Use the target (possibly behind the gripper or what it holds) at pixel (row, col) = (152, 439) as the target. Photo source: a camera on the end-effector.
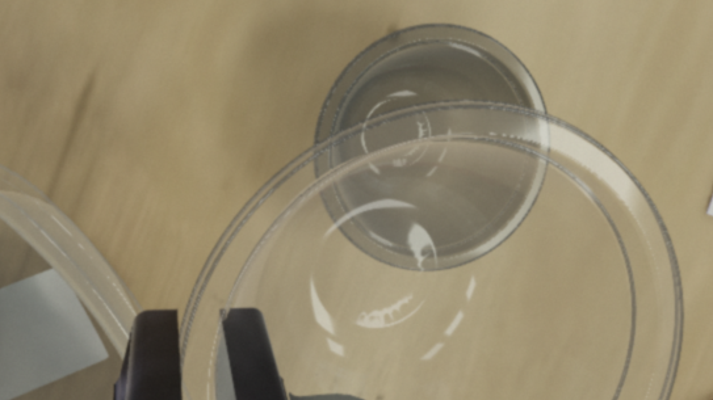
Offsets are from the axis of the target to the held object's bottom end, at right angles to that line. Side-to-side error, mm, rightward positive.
-46.8 mm

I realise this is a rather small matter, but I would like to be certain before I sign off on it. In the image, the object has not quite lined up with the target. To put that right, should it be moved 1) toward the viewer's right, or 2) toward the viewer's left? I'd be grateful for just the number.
1

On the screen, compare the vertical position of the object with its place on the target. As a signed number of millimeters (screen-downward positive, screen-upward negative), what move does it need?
-15.9 mm
